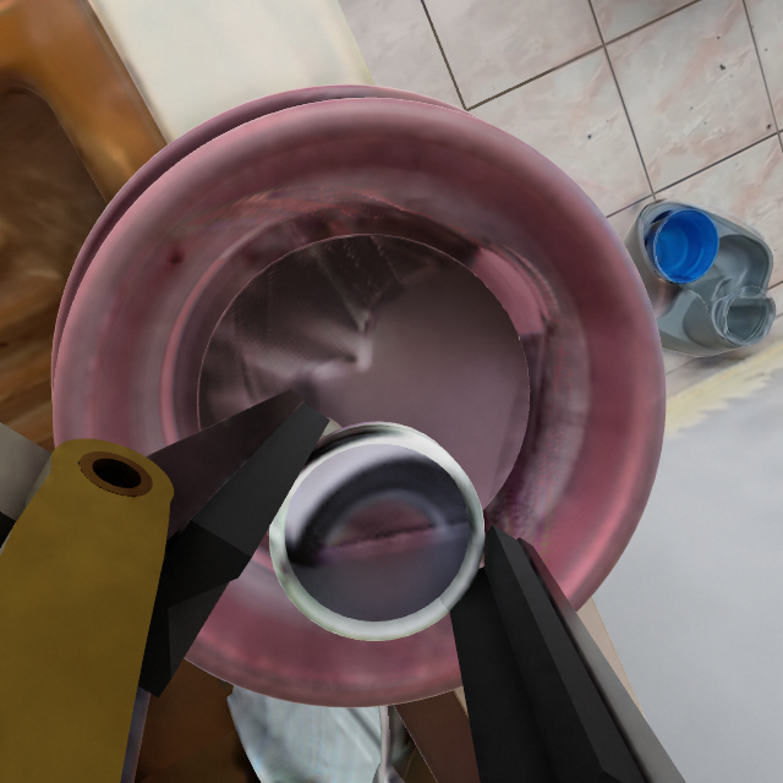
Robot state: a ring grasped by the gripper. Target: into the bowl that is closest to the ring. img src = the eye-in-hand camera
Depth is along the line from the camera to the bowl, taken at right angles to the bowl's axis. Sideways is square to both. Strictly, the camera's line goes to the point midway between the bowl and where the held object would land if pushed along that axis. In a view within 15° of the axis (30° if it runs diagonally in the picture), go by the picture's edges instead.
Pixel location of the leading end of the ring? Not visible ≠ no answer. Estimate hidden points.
(375, 515)
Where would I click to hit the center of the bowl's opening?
(390, 429)
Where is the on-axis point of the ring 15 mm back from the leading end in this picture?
(378, 536)
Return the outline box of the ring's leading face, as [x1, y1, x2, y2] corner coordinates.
[280, 421, 469, 607]
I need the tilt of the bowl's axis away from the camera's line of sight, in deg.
17 degrees
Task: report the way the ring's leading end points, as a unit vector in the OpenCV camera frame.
[-0.07, -0.07, 1.00]
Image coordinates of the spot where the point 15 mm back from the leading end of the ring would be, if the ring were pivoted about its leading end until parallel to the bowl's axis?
(383, 543)
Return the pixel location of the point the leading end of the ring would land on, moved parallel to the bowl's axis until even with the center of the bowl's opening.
(371, 500)
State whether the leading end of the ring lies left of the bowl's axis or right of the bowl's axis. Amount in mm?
left, 11.9 mm
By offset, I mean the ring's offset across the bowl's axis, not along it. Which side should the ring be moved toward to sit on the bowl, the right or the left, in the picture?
right
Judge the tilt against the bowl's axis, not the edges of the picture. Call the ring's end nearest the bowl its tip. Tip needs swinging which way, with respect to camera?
Toward the camera.
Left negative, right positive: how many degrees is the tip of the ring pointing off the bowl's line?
2°
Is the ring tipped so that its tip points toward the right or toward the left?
Its tip points toward the right.
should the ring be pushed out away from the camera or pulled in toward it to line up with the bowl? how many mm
pulled in toward the camera, 16.5 mm
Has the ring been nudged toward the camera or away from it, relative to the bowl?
Away from it
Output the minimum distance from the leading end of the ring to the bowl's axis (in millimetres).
20.3 mm
